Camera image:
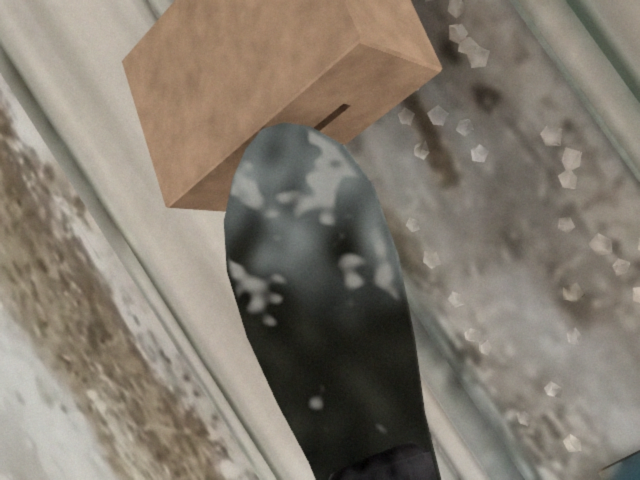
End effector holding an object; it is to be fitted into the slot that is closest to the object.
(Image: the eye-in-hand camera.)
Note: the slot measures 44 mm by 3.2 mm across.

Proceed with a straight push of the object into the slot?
No. Tilt the object's back end 5° away from the camera, pivoting on its leading end. Turn it 11° counterclockwise, as seen from its back end. Shift the object 4.5 mm right and 22.5 mm away from the camera. Then guide it straight in.
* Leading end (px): (263,129)
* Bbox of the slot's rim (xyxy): [236, 103, 351, 191]
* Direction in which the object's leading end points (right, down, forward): [-0.29, -0.87, 0.40]
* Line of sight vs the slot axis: 64°
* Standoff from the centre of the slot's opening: 3.2 mm
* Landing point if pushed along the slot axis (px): (259,118)
